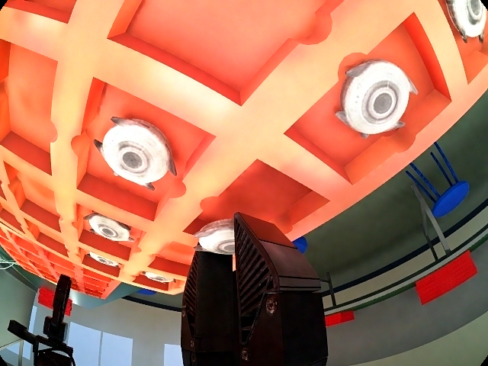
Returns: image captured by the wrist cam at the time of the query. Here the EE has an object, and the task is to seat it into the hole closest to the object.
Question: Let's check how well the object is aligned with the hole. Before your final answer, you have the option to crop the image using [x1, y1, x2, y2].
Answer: [110, 60, 390, 340]
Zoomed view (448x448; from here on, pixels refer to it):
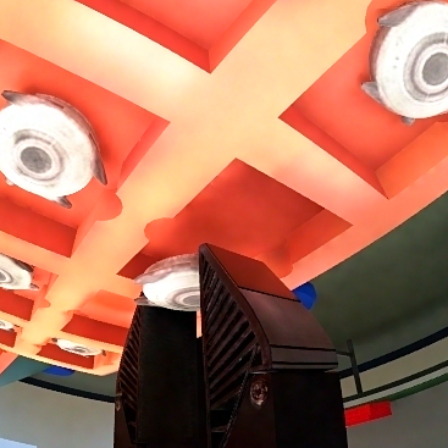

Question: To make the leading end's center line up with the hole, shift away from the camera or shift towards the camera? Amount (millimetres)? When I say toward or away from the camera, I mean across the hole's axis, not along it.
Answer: 0 mm

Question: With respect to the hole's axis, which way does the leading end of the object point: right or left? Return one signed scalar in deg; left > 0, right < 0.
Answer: 1

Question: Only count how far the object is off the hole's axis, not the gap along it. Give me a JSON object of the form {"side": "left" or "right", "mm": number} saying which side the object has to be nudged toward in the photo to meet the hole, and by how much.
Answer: {"side": "right", "mm": 12}

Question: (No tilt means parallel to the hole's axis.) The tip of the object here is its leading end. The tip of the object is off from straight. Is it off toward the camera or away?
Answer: toward

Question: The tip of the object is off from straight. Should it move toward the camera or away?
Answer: away
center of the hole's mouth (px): x=227, y=252
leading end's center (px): x=197, y=275
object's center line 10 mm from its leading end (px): x=198, y=299
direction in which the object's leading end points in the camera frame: [-0.07, -0.79, 0.60]
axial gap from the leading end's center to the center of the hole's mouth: 10 mm
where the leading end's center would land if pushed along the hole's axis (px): x=197, y=253
